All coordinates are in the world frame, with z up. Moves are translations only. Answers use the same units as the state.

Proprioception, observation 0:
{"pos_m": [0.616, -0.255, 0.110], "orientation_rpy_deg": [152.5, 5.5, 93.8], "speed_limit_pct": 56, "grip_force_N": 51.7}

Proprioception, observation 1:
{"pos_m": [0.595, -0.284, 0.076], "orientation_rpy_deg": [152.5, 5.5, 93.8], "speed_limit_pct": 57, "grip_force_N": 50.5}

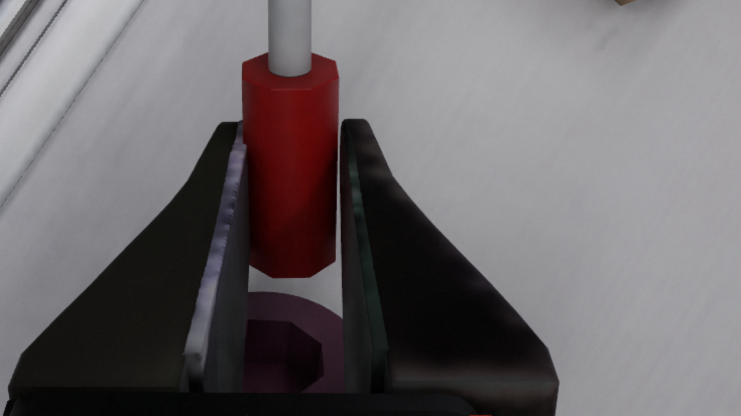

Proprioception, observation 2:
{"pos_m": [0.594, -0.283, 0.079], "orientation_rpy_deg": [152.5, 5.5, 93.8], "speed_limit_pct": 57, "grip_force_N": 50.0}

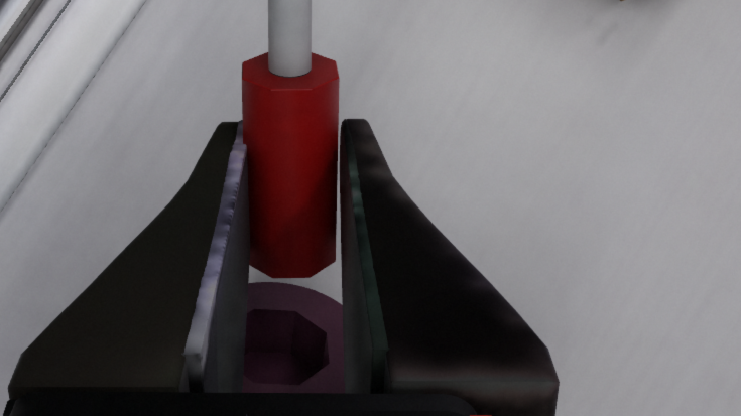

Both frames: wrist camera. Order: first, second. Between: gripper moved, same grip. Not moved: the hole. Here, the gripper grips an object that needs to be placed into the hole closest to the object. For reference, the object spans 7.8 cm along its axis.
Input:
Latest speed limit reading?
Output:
57%
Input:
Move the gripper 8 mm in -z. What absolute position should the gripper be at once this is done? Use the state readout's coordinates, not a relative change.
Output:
[0.594, -0.283, 0.071]
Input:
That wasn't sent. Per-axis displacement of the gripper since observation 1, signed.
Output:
[-0.001, 0.001, 0.003]
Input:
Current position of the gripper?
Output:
[0.594, -0.283, 0.079]
